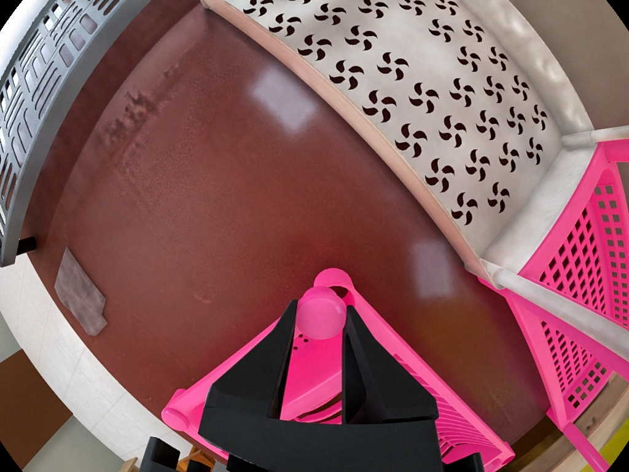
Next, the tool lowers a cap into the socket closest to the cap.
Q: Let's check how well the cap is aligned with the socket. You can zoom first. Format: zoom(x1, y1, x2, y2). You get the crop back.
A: zoom(250, 250, 360, 360)
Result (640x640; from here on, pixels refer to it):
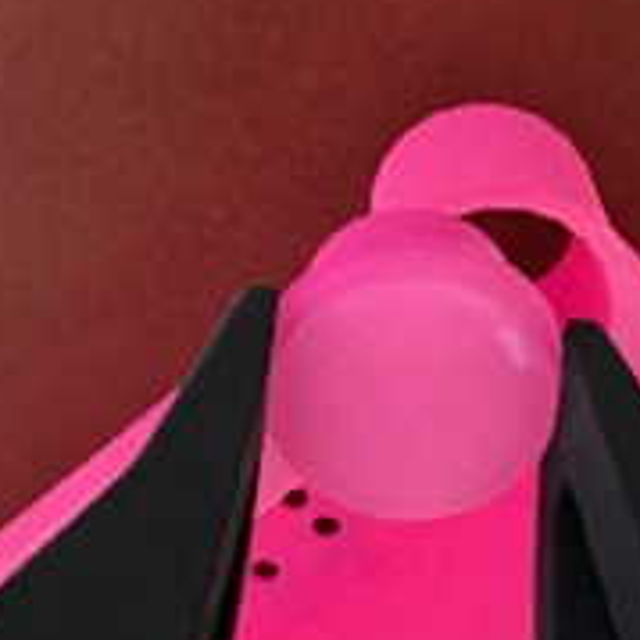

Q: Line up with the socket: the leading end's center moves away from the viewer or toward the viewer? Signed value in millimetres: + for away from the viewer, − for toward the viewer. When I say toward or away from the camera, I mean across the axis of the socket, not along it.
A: 2.9

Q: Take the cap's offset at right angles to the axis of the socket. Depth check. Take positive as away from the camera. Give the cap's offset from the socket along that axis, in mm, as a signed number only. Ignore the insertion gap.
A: -2.9

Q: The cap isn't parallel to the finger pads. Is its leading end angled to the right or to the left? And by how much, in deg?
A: 0°

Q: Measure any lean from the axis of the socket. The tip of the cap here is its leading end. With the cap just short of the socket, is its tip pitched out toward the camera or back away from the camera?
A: Out toward the camera

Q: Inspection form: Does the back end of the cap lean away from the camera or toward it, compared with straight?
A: The back end leans 5° away from the camera.

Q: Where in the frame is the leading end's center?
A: (408, 302)

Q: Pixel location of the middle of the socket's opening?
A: (500, 311)

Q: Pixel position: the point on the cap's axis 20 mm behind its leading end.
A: (412, 406)

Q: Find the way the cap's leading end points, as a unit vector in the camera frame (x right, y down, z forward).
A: [0.00, -0.25, 0.97]

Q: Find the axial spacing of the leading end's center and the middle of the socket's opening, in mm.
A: 1.7 mm

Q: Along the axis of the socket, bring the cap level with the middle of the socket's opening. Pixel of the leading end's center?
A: (408, 295)

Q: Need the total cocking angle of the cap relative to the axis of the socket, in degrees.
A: 5°
